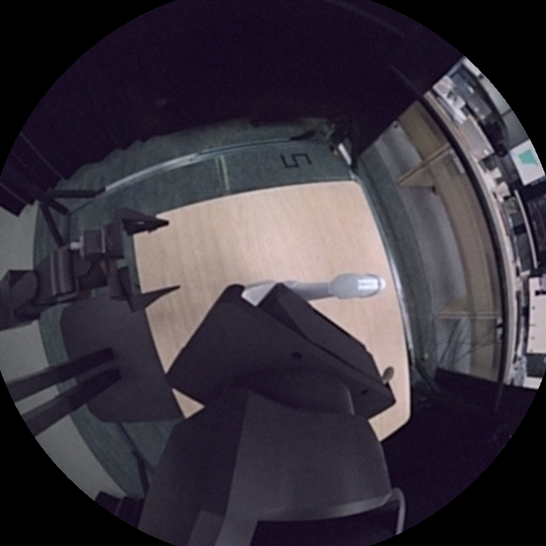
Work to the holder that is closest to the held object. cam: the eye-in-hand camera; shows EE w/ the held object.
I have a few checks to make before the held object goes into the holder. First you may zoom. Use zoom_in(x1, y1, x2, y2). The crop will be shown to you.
zoom_in(190, 240, 300, 350)
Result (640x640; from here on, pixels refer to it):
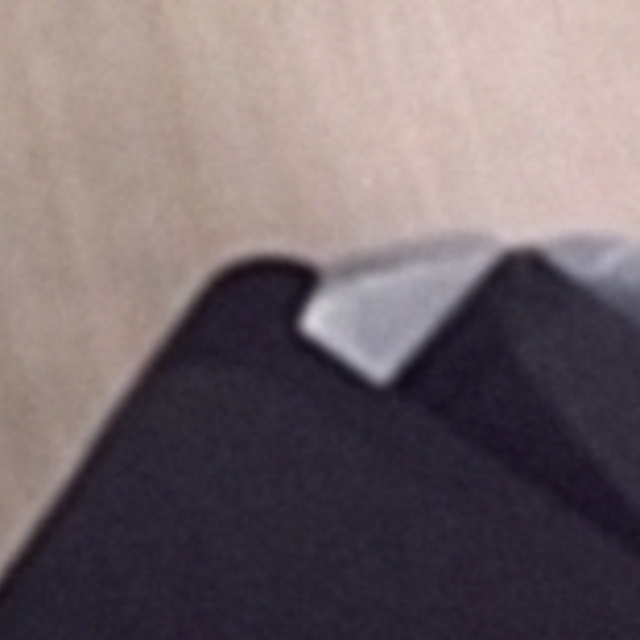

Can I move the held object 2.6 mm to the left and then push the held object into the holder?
Not yet. That move goes the wrong way. Tilt the held object's rear end 6 deg to the left, pivoting on its leading end. Shift the held object 2.6 mm to the right. Then push it straight in.
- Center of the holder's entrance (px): (408, 325)
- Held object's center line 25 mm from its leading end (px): (423, 324)
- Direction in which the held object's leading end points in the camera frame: [-0.29, 0.13, 0.95]
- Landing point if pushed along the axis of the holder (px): (398, 326)
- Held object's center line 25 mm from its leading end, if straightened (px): (412, 324)
